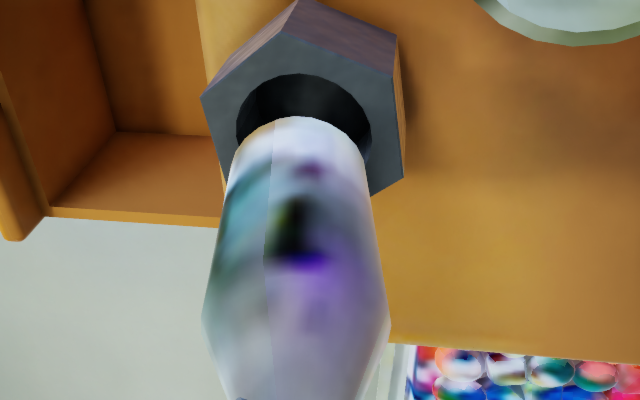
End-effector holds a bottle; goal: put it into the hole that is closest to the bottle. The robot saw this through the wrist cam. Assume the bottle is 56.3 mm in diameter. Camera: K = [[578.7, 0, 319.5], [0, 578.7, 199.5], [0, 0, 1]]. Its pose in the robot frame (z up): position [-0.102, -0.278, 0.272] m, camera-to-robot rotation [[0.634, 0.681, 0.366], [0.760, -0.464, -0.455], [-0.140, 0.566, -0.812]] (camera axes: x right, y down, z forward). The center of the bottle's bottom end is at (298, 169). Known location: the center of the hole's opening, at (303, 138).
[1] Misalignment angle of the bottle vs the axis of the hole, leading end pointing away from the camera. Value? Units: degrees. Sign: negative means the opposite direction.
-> 3.3

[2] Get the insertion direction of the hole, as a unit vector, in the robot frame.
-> [0.00, 0.00, -1.00]

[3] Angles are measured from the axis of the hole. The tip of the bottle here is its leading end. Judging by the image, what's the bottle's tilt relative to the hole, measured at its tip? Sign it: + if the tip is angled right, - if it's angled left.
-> -8.8°

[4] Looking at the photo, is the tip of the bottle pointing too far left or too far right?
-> It's pointing too far left.

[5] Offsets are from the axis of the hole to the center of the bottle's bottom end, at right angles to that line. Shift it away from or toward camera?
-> Toward

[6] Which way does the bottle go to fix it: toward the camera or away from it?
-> Toward the camera, 10.2 mm.

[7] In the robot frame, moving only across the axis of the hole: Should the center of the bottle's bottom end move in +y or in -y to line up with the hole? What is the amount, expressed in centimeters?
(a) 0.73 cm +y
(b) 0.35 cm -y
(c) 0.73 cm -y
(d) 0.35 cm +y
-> a

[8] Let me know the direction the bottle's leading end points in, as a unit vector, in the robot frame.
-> [-0.10, -0.13, -0.99]

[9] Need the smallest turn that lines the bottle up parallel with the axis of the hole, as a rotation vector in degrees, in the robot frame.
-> [8, -6, 0]
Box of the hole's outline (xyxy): [236, 73, 372, 195]
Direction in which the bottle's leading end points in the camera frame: [-0.02, -0.56, 0.83]
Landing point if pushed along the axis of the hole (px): (301, 159)
